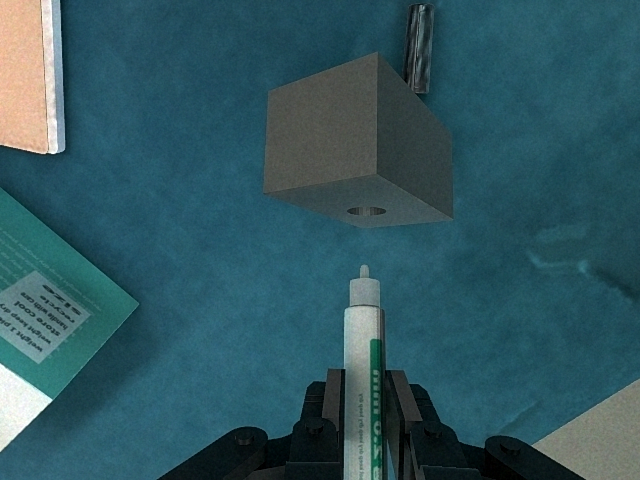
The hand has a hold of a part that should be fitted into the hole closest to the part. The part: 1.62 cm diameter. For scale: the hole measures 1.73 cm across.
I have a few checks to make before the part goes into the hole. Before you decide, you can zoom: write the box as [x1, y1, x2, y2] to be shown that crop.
[230, 160, 540, 470]
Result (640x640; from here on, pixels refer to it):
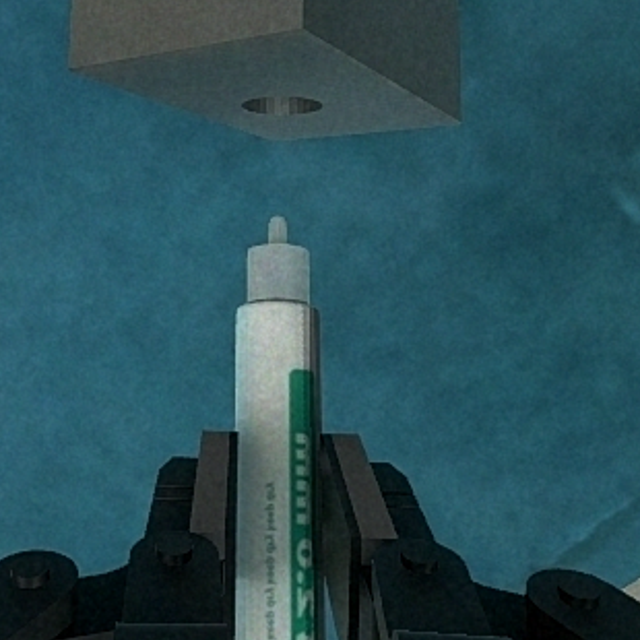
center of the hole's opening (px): (282, 106)
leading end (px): (277, 216)
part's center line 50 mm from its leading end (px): (278, 476)
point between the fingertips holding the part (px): (279, 500)
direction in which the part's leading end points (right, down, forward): [0.03, -0.94, 0.35]

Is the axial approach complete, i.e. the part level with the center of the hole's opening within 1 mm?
no
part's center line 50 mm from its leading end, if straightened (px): (274, 471)
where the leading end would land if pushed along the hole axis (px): (279, 101)

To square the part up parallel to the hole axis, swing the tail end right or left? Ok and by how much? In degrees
left, 1°

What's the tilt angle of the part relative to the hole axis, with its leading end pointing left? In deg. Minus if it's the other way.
1

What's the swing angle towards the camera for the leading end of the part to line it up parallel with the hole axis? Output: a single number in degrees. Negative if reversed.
12

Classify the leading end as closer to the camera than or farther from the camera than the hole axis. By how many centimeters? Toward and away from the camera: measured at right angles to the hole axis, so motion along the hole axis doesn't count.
closer, 0.47 cm
